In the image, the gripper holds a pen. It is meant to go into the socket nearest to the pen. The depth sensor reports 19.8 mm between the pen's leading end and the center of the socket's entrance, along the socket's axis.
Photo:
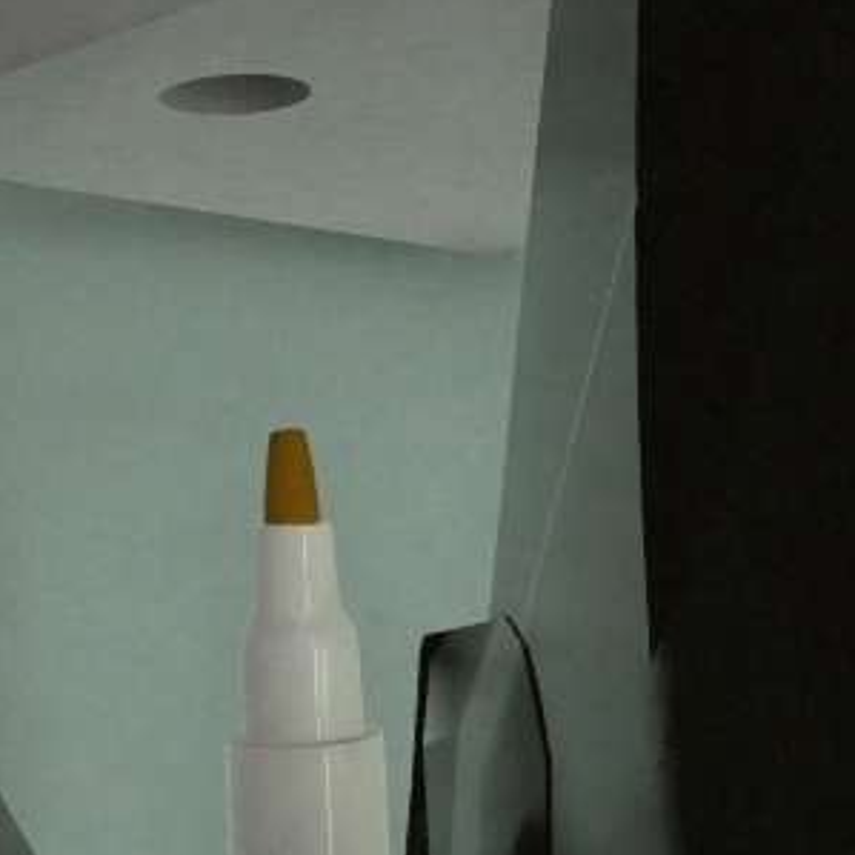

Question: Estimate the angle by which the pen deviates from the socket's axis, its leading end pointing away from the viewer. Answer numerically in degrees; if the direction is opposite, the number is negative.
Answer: -1

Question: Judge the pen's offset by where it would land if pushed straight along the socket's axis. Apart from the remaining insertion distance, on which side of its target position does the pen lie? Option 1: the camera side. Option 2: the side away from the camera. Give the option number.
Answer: 1

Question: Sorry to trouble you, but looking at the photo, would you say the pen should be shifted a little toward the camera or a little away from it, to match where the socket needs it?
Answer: away

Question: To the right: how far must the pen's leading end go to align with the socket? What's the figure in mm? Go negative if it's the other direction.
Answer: -2.0

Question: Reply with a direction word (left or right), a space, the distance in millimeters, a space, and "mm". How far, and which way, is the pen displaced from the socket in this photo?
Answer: right 2.0 mm
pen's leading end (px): (287, 429)
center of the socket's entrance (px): (235, 95)
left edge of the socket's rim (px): (158, 99)
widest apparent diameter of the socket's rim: 153 px
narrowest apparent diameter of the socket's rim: 41 px
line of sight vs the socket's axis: 75°
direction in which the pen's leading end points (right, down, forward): [-0.05, -1.00, -0.01]
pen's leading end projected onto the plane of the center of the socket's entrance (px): (268, 81)
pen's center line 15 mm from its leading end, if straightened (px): (301, 694)
